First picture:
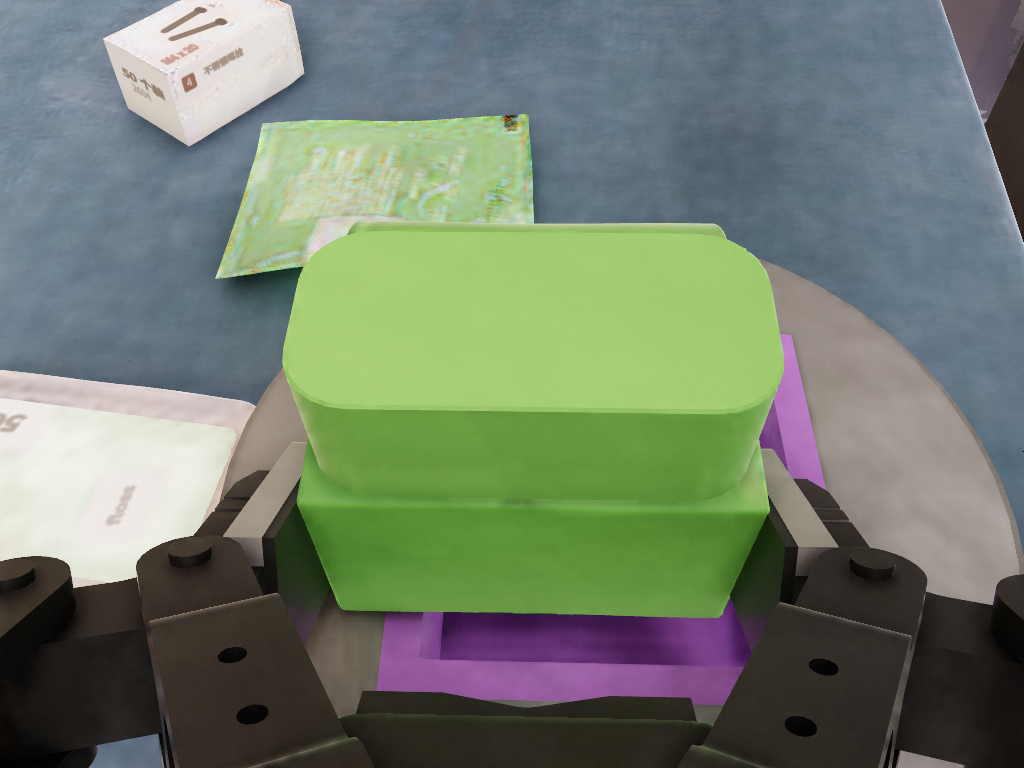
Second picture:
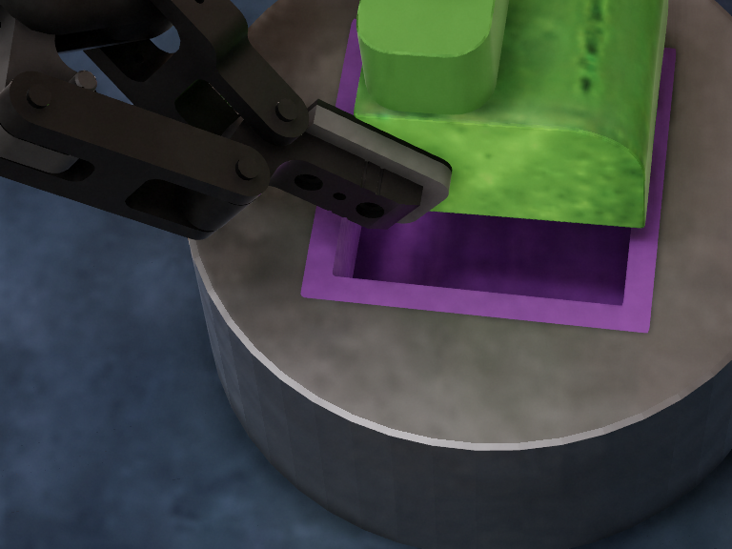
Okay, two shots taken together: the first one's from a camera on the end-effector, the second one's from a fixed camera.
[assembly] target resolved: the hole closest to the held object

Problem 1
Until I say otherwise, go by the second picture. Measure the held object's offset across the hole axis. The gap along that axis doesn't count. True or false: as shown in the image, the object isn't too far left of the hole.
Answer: True
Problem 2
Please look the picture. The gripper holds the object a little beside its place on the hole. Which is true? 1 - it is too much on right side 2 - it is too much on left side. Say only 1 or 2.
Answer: 1
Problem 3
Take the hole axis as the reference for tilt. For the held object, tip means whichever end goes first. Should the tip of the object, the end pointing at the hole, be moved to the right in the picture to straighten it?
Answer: No
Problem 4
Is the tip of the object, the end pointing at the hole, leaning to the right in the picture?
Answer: Yes
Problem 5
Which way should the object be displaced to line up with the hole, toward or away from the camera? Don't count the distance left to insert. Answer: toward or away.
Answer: toward
